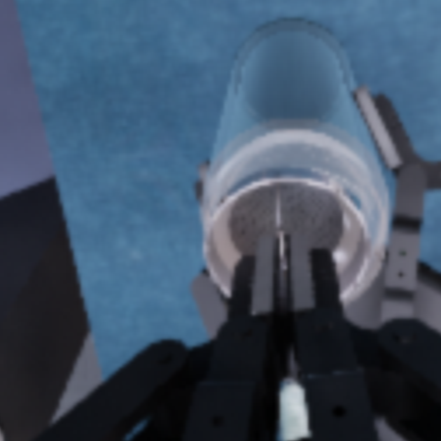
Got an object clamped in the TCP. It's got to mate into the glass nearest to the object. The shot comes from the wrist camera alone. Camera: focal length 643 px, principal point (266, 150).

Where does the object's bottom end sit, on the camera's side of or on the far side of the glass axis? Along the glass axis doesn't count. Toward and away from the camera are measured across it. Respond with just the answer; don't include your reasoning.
camera's side

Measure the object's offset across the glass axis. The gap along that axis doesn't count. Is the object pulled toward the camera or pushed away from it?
pulled

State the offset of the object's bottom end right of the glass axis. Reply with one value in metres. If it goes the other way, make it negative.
-0.0030

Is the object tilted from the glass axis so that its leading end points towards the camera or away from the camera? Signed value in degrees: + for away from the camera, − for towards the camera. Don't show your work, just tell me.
-1

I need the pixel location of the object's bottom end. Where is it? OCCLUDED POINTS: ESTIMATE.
(286, 225)

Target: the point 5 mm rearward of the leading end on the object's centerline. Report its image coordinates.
(286, 233)

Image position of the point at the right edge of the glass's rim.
(377, 245)

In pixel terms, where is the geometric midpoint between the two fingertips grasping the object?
(286, 274)

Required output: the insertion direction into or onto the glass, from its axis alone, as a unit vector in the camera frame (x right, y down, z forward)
[0.03, -0.41, 0.91]

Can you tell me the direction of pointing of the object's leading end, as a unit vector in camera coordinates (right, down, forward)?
[0.01, -0.44, 0.90]

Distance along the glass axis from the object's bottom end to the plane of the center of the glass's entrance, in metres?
0.0056 m

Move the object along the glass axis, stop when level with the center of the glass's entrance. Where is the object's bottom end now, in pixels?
(286, 216)
